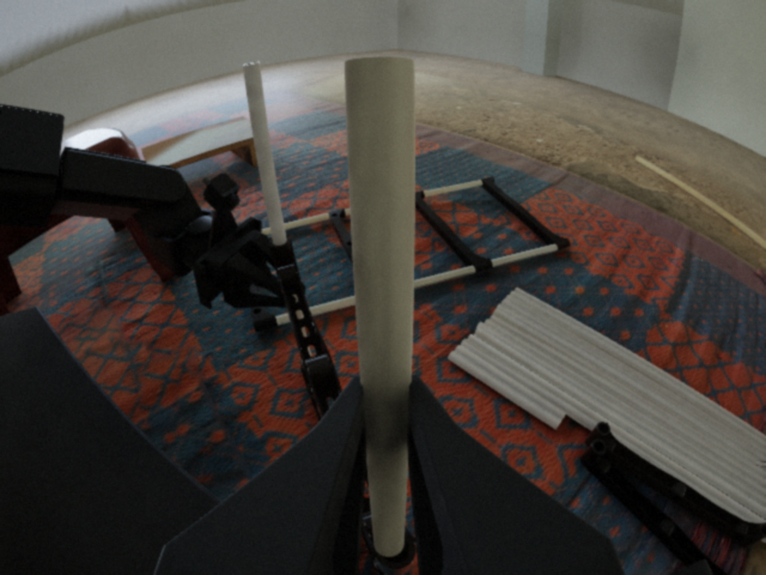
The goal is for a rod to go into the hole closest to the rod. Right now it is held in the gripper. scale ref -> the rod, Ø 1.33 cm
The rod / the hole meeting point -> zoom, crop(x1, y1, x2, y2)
crop(330, 450, 450, 570)
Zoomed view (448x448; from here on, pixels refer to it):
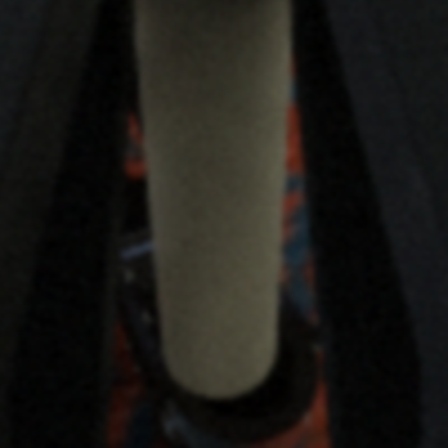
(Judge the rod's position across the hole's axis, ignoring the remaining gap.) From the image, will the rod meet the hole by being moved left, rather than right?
No
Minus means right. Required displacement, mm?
-3 mm
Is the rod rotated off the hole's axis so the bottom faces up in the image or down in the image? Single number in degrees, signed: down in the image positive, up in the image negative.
13
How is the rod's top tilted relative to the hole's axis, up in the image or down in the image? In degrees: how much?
up, 13°
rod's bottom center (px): [219, 350]
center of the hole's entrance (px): [245, 373]
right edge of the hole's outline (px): [299, 371]
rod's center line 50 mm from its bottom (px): [215, 136]
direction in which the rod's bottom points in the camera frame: [0.02, 0.89, 0.45]
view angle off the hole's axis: 11°
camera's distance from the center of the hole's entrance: 19.7 cm
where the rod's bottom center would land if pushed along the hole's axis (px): [220, 369]
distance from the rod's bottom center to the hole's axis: 3 mm
